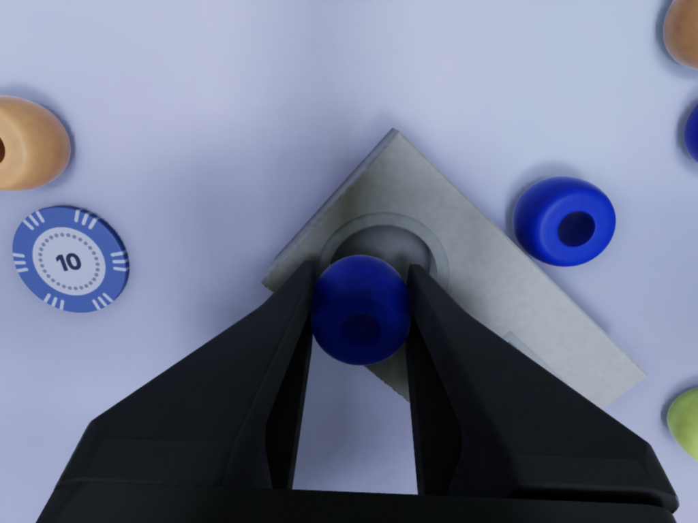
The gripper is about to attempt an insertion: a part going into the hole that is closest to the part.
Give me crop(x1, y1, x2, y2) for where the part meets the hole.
crop(260, 150, 510, 400)
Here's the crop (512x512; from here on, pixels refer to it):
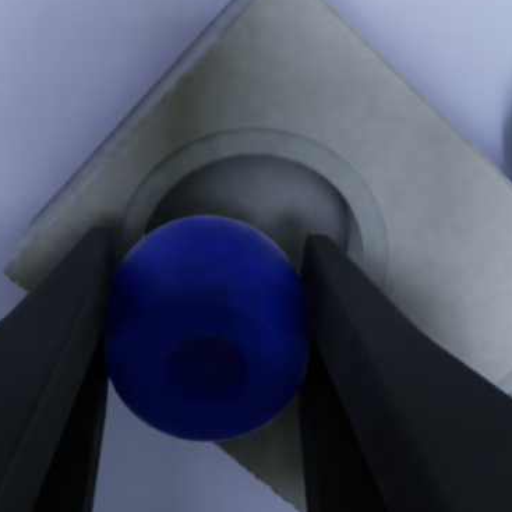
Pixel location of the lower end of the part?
[206, 286]
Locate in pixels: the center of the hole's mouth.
[251, 261]
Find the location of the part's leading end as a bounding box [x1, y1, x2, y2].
[122, 210, 290, 355]
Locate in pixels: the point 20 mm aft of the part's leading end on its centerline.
[206, 366]
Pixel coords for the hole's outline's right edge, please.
[363, 251]
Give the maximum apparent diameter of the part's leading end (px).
168 px
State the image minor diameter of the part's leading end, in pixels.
144 px
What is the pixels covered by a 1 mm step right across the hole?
6.7
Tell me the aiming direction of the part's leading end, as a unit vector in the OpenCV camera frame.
[0.02, -0.46, 0.89]
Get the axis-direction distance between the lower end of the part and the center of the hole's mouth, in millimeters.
3.0 mm
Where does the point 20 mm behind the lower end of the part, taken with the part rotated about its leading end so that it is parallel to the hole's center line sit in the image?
[207, 347]
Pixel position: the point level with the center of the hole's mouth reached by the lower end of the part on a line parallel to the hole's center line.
[205, 278]
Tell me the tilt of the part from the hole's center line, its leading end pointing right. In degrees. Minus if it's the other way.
1
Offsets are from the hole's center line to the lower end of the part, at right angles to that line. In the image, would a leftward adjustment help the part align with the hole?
No
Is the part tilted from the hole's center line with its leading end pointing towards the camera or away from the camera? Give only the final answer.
towards
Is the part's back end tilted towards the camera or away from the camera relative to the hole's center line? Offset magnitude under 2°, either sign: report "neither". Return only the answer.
away
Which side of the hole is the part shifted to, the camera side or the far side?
The far side, 2.0 mm.
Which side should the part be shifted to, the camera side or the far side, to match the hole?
The camera side, 2.0 mm.
